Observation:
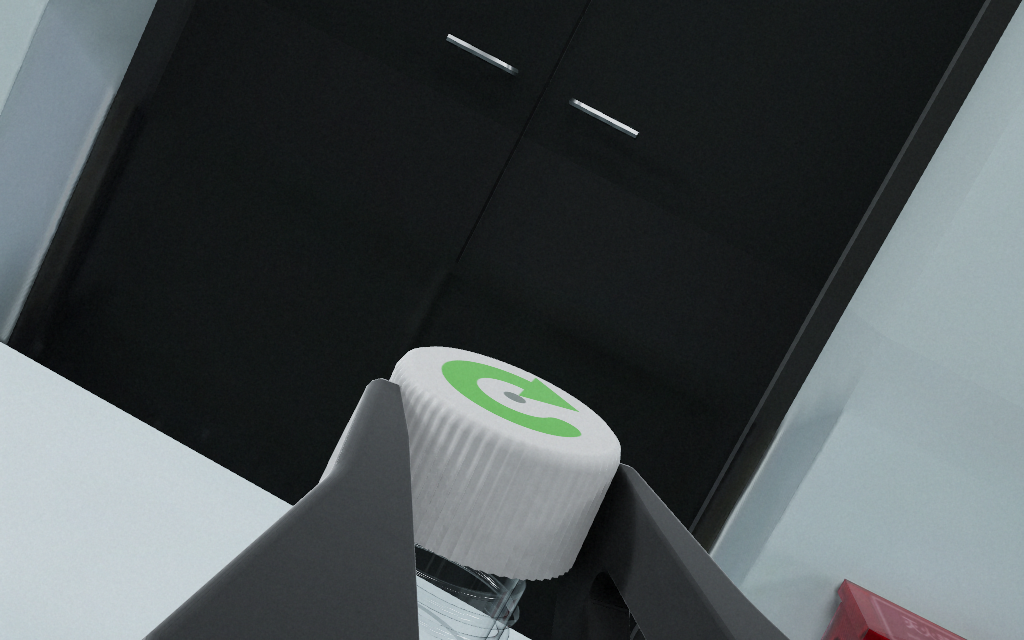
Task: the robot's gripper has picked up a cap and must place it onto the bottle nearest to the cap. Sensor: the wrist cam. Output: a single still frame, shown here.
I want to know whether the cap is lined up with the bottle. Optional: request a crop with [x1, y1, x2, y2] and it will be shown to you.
[250, 260, 630, 640]
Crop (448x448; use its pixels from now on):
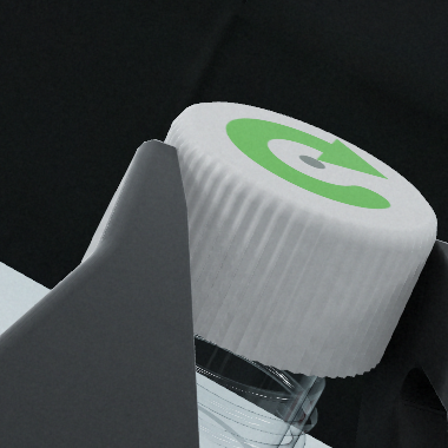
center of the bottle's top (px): (219, 327)
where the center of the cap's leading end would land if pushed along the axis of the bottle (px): (231, 335)
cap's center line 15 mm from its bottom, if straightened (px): (313, 179)
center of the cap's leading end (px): (252, 296)
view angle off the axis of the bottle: 70°
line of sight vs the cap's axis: 68°
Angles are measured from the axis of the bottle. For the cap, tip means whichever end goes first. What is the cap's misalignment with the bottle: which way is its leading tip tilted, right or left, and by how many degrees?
Right, 3 degrees
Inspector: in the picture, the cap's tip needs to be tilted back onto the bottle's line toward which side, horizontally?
Left
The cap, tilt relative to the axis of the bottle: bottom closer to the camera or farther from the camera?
farther
